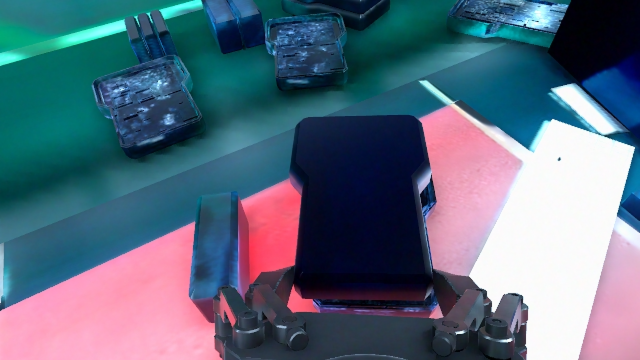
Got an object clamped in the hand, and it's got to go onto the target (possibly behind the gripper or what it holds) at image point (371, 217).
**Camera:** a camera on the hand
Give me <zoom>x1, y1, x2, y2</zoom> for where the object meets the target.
<zoom>170, 0, 530, 360</zoom>
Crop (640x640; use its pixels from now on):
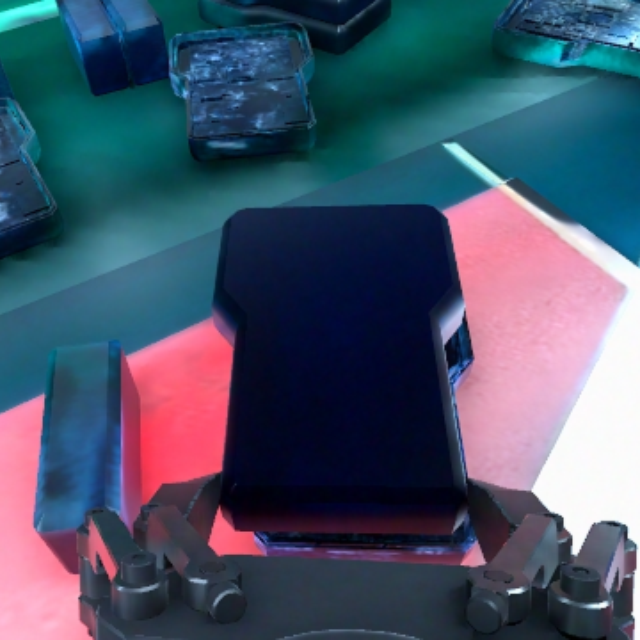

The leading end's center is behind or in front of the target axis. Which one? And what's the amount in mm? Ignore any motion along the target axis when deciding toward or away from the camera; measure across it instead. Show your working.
Leading end at (336, 360), target at (357, 385)
Gap along the axis ≈ 28.5 mm
Pushed straight on, it lands at (335, 399)
Its miss has a component of 15.4 px toward the viewer
Scale that way ≈ 1.9 px/mm
Offset = 15.4 / 1.9 = 8.1 mm
Answer: In front, 8.1 mm

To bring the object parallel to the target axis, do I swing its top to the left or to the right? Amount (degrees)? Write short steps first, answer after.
Leading end at (336, 360)
20 mm back along its center line: (337, 328)
If it were straight, that would be at (337, 328)
The difference has a component of 0.6 px to the left
At about 2.65 px/mm, that's 0.6 / 2.65 = 0.2 mm
Its top leans asin(0.2 / 20) = 1° that way, so its leading end points to the right
Answer: Right, 1 degree

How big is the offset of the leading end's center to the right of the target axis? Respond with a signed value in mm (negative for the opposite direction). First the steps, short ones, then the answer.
Leading end at (336, 360), target at (357, 385)
Gap along the axis ≈ 28.5 mm
Pushed straight on, it lands at (335, 399)
Its miss has a component of 21.5 px to the left
Scale that way ≈ 2.31 px/mm
Offset = 21.5 / 2.31 = 9.3 mm
Answer: -9.3

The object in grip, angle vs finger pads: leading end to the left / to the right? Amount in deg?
0 degrees

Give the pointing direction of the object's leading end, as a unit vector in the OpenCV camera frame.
[0.07, 0.65, 0.76]

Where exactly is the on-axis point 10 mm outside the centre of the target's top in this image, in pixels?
(358, 372)

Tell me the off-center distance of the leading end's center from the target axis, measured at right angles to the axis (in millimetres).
12.4 mm
